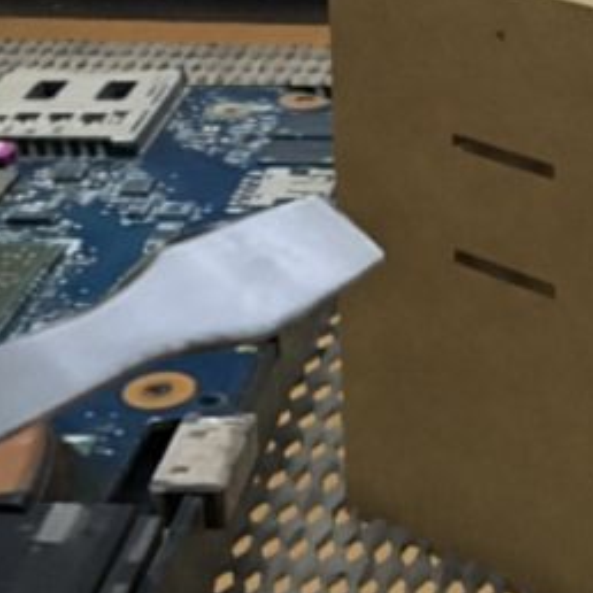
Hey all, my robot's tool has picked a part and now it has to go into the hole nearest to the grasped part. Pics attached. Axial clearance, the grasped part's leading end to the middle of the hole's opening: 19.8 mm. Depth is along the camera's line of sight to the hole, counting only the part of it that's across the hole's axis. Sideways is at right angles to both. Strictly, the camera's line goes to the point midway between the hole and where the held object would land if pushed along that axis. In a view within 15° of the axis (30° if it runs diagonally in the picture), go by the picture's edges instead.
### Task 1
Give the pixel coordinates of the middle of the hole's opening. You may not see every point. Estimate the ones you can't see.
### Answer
(502, 156)

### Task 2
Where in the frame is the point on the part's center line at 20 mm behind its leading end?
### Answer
(188, 305)

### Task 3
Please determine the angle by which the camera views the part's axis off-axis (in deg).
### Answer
50

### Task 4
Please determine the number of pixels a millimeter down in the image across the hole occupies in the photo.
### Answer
10.2

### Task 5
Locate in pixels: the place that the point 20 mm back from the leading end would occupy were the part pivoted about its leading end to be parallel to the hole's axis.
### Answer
(187, 305)

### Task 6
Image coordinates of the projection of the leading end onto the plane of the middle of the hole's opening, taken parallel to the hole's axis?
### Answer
(498, 155)

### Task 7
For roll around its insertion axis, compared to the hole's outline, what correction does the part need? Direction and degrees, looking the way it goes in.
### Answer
Counterclockwise 18°

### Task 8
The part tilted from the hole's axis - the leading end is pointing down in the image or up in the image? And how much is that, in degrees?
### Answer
0 degrees
